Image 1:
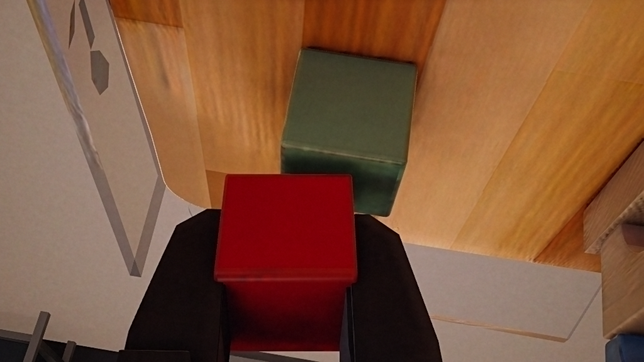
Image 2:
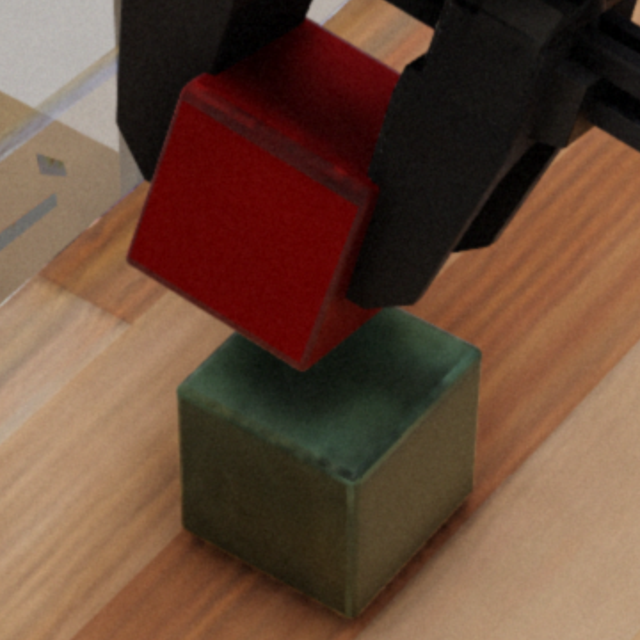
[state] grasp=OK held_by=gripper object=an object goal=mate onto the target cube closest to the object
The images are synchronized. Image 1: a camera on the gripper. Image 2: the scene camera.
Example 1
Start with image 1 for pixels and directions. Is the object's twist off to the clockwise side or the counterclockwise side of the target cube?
counterclockwise

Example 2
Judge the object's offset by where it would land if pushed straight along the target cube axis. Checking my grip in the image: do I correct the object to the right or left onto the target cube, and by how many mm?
Right, 10.4 mm

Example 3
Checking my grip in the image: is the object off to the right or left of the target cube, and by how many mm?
Left, 10.4 mm

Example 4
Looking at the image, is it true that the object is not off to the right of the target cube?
Yes

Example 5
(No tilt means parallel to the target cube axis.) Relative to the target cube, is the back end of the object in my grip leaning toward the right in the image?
Yes

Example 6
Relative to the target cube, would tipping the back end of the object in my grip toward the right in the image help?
No

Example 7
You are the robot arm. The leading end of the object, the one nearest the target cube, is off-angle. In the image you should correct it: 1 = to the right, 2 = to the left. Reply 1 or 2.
1

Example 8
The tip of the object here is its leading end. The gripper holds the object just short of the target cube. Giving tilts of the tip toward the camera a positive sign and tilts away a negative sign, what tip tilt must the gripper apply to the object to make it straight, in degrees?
+16°
